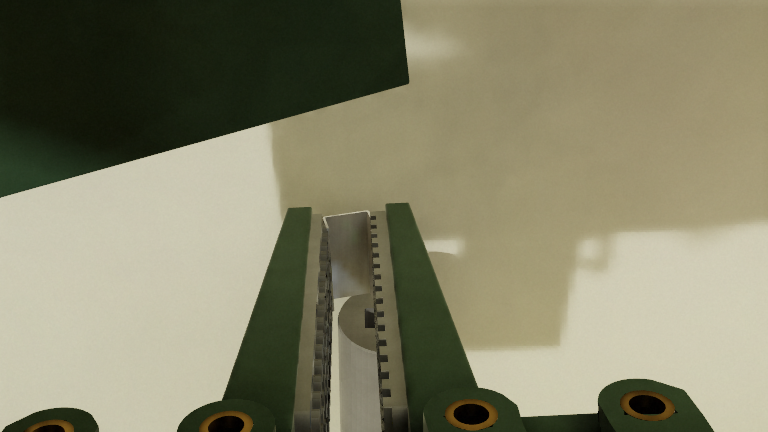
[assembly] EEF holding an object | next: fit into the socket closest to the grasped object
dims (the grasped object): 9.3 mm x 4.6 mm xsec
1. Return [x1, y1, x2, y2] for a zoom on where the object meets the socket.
[210, 182, 460, 432]
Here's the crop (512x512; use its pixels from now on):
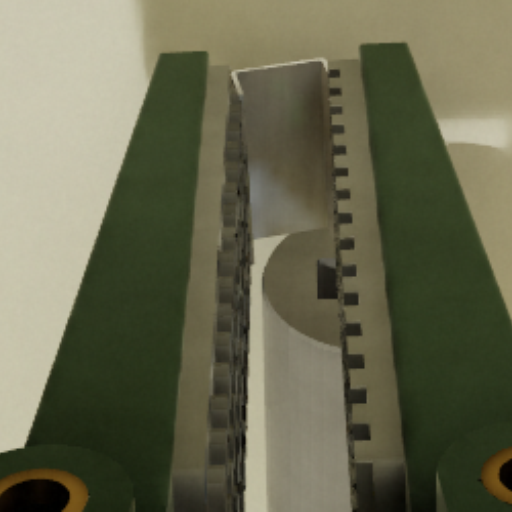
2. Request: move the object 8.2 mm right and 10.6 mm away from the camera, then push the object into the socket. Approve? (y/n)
No. Swing the object's tail end 2 degrees right and 4 degrees toward the camera, pivoting on its leading end. Roll it 12 degrees clockwise, as seen from its tail end. Then make that move, and slide it straight in.
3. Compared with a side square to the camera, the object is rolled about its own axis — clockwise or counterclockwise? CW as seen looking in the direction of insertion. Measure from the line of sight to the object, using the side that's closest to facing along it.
counterclockwise
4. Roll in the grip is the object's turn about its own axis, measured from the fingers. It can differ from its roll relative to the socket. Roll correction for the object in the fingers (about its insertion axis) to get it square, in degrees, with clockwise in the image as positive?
11°
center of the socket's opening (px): [370, 277]
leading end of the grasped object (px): [291, 244]
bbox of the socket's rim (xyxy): [316, 256, 424, 299]
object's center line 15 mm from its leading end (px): [284, 116]
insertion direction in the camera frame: [-0.01, 0.83, 0.56]
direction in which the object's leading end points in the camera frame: [0.03, 0.87, 0.50]
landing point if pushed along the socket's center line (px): [292, 343]
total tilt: 5 degrees
